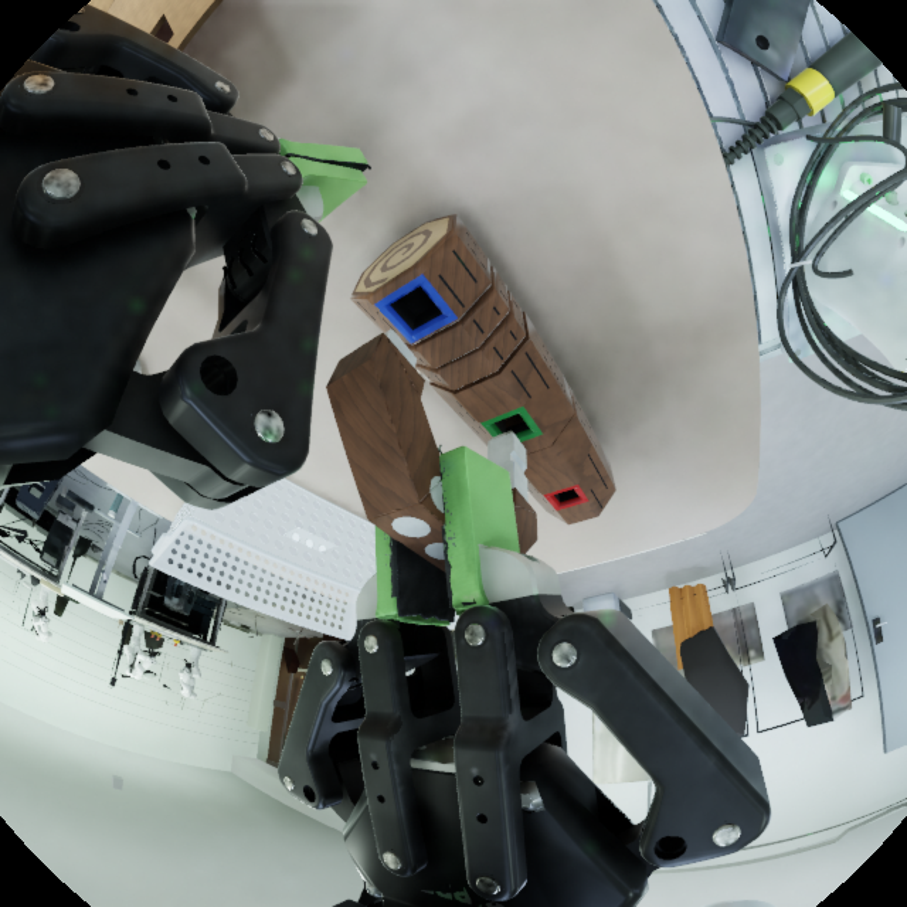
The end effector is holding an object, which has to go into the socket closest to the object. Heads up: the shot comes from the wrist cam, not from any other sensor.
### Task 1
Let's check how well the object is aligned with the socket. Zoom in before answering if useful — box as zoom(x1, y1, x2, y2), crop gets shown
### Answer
zoom(420, 360, 570, 510)
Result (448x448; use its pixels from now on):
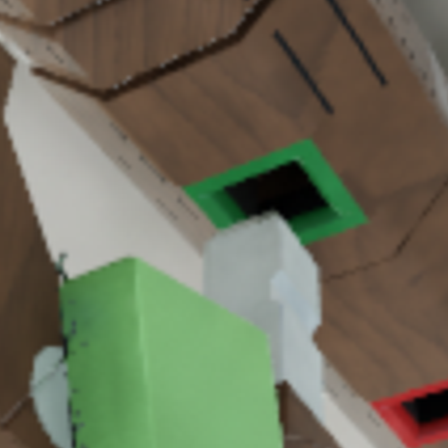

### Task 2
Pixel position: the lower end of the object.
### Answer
(261, 238)

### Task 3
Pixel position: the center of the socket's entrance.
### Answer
(277, 205)

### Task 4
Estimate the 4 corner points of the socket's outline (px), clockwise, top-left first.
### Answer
(213, 193), (298, 160), (339, 216), (257, 245)

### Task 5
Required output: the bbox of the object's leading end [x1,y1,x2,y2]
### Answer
[212, 203, 308, 271]

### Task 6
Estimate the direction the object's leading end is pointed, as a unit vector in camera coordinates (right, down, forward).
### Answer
[0.09, -0.74, 0.67]

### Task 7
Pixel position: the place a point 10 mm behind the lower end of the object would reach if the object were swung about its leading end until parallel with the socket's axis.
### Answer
(264, 294)

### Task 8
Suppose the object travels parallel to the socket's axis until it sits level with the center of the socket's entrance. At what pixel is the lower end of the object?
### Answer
(258, 183)

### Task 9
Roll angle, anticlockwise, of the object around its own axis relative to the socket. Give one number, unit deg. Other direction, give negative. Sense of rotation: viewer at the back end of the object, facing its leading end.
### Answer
0

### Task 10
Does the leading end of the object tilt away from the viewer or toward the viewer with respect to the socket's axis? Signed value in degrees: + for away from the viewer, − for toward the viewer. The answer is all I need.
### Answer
5

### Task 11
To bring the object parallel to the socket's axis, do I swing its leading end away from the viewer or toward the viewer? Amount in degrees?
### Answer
toward, 5°

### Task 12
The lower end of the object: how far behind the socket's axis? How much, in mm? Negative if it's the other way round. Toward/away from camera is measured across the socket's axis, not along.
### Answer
-5.1
